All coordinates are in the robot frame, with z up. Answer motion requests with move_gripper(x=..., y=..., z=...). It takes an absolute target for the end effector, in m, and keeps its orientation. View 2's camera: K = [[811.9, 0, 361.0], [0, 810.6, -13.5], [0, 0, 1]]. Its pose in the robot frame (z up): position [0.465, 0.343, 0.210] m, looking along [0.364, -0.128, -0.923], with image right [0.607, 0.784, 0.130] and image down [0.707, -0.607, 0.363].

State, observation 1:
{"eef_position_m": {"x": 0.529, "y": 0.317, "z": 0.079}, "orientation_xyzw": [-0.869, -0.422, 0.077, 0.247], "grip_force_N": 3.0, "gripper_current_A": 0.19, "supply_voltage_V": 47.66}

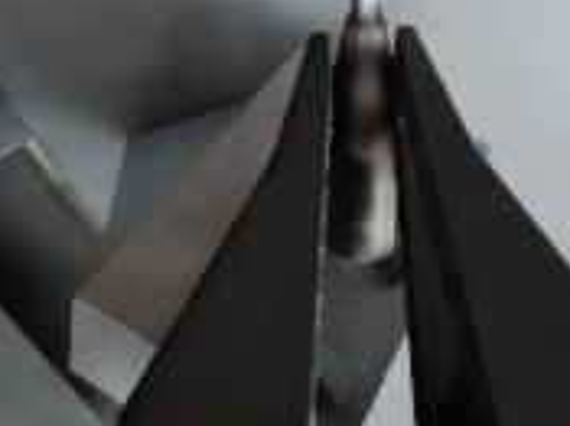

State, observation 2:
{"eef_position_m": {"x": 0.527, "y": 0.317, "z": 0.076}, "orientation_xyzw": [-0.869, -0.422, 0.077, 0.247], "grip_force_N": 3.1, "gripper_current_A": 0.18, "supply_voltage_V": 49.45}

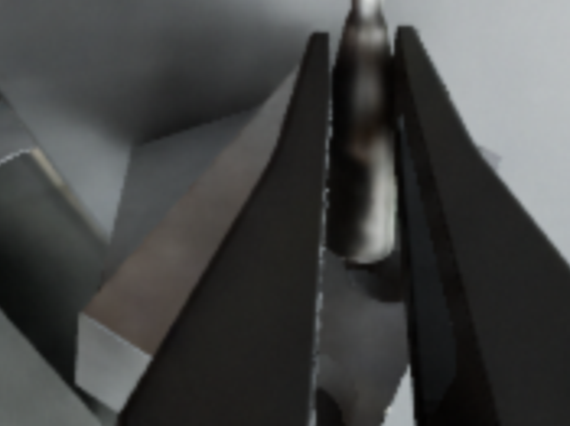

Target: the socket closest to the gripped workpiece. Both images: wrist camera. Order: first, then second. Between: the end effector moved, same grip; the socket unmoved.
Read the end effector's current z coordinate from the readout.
0.076 m
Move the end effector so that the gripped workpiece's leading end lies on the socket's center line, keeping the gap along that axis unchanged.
move_gripper(x=0.532, y=0.320, z=0.079)
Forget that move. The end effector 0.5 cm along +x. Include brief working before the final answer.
Now at {"x": 0.527, "y": 0.317, "z": 0.076}
Move by {"x": 0.005, "y": 0.000, "z": 0.000}
x: 0.527 + 0.005 = 0.532
y: 0.317 + 0.000 = 0.317
z: 0.076 + 0.000 = 0.076
So: move_gripper(x=0.532, y=0.317, z=0.076)
